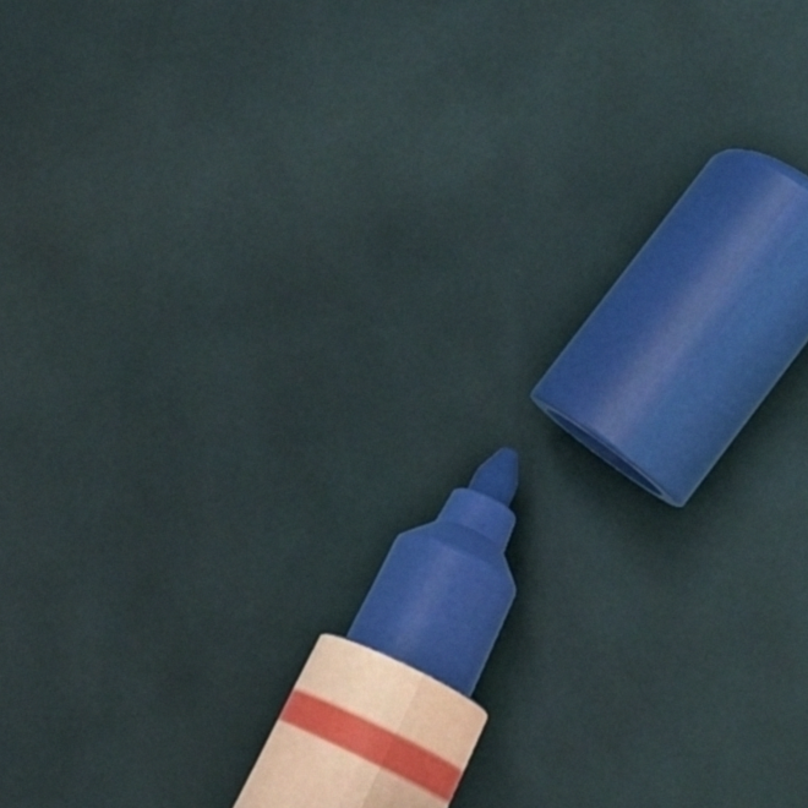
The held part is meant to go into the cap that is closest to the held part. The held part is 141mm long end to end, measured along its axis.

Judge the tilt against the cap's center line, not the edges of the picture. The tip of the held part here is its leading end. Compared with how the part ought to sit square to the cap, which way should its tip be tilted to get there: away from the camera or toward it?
Toward it
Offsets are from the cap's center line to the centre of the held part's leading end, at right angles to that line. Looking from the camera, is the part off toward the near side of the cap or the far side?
Far side
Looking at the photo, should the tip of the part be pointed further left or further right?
It should be pointed further right.
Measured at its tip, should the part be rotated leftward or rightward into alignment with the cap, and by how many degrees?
Rightward, 12°
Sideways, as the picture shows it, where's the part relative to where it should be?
Too far left
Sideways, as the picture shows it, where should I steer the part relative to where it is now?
Further right
